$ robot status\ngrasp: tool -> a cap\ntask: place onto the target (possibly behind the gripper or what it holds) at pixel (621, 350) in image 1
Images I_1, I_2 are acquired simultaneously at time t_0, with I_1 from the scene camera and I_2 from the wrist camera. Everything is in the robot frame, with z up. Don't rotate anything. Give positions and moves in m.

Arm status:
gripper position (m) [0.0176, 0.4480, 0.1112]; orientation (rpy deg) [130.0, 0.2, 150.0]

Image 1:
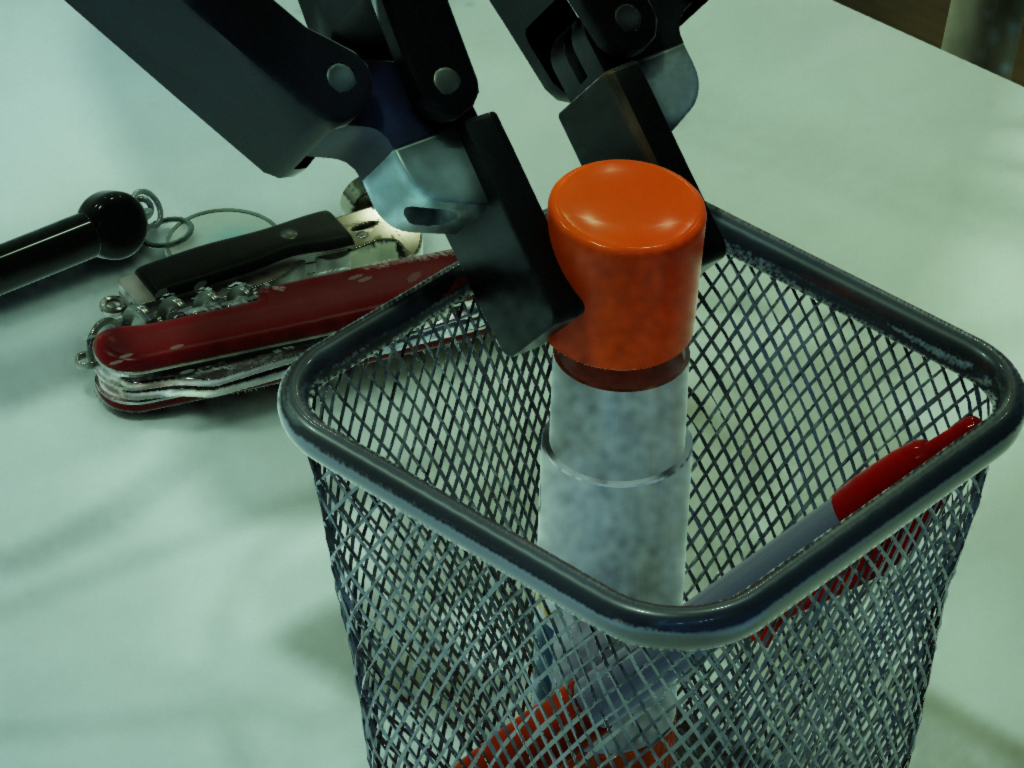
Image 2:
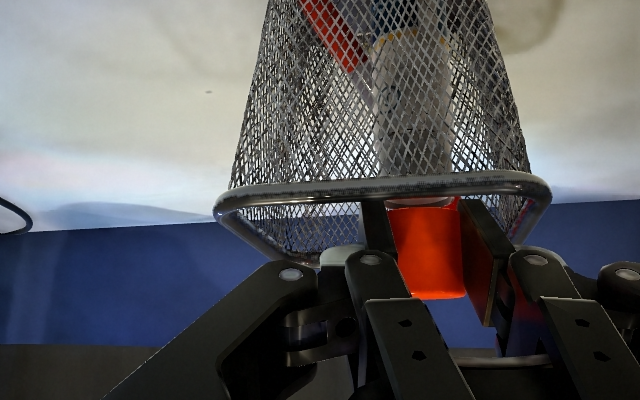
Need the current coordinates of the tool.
[0.0176, 0.4480, 0.1112]
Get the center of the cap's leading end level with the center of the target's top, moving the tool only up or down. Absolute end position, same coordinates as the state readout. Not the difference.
[0.0176, 0.4480, 0.1058]
